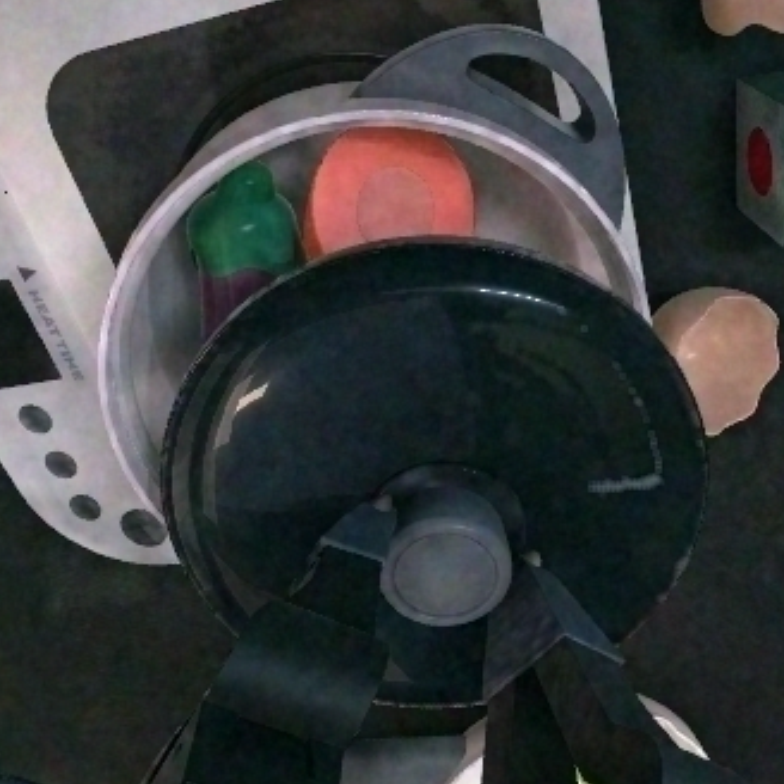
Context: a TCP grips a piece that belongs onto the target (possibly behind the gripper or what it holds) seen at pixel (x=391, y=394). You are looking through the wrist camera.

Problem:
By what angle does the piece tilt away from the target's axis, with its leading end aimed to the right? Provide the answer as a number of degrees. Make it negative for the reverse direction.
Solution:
7
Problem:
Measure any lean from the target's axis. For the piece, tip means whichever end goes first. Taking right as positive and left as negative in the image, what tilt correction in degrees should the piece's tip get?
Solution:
-7°
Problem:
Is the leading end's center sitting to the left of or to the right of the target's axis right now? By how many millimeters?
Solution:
6 mm right
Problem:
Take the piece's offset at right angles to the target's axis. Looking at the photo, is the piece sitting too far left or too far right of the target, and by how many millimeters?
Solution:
Too far right, 6 mm
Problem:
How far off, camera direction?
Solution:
21 mm too far from the camera.
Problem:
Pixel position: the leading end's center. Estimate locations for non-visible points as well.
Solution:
(441, 492)
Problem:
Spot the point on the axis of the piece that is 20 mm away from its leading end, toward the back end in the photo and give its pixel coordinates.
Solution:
(443, 545)
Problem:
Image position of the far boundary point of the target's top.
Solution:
(443, 603)
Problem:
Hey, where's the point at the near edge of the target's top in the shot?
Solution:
(320, 112)
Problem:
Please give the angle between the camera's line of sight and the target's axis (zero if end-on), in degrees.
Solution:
27
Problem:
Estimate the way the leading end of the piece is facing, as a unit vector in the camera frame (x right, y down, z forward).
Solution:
[-0.09, -0.56, 0.83]
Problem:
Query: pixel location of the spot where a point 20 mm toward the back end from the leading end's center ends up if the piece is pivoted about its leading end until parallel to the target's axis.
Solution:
(455, 544)
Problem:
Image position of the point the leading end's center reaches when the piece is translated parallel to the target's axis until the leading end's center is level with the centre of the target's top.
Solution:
(435, 469)
